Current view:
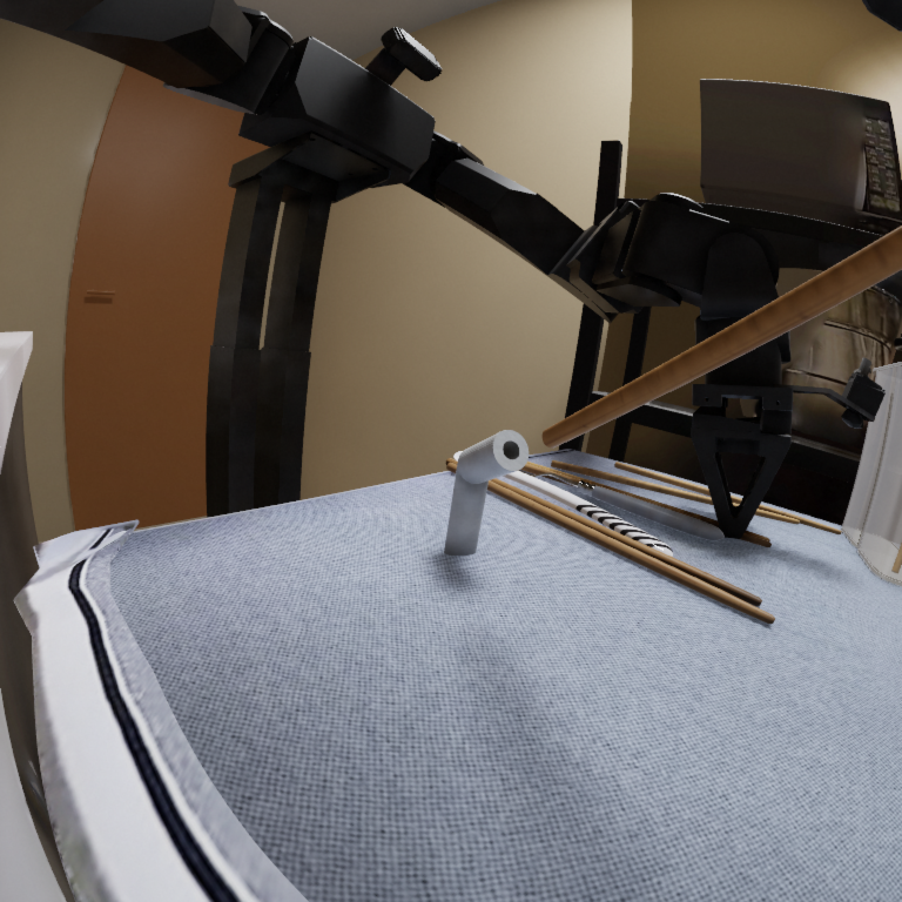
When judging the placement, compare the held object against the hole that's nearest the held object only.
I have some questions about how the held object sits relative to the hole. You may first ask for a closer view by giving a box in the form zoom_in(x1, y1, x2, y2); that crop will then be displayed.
zoom_in(470, 360, 640, 530)
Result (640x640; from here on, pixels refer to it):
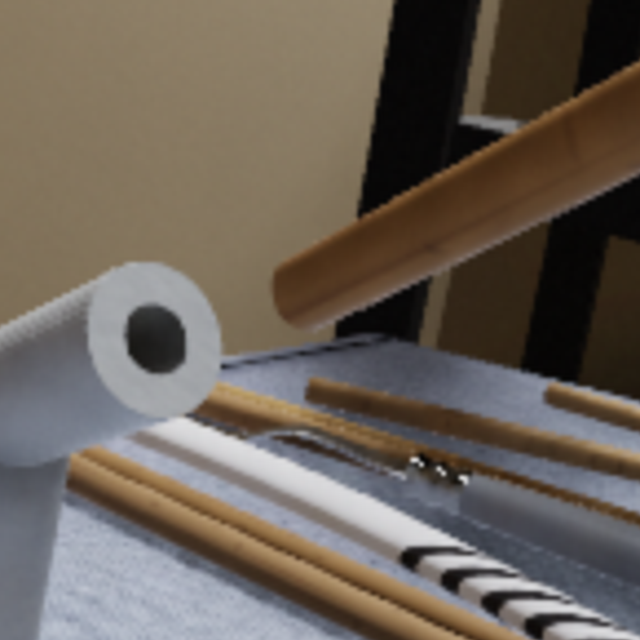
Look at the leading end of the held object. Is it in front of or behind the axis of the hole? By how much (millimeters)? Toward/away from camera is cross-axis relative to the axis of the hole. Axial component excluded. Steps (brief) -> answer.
Leading end at [297, 297], hole at [156, 339]
Gap along the axis ≈ 28.6 mm
Pushed straight in, it lands at [125, 367]
Its miss has a component of 39.1 px toward the viewer
Scale that way ≈ 8.37 px/mm
Offset = 39.1 / 8.37 = 4.7 mm
Answer: In front, 4.7 mm
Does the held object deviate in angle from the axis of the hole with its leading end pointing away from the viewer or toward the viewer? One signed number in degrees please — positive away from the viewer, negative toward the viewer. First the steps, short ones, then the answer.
If it were straight, the held object would be seen about 40° from end-on
It's seen about 41° from end-on
Its rear end leans 41 - 40 = 1° away from the viewer, so its leading end points toward the viewer
Answer: -1
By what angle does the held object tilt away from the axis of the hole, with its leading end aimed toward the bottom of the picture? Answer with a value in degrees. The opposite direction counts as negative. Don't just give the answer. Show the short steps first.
Leading end at [297, 297]
30 mm back along its center line: [542, 170]
If it were straight, that would be at [545, 194]
The difference has a component of 23.6 px toward the top of the picture
At about 14.27 px/mm, that's 23.6 / 14.27 = 1.7 mm
Its rear end leans asin(1.7 / 30) = 3° that way, so its leading end points toward the bottom of the picture
Answer: 3
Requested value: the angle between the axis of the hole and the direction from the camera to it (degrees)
35°
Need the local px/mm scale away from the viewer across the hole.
8.2
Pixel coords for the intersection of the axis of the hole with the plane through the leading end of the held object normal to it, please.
[330, 265]
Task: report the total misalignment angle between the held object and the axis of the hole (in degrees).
4°
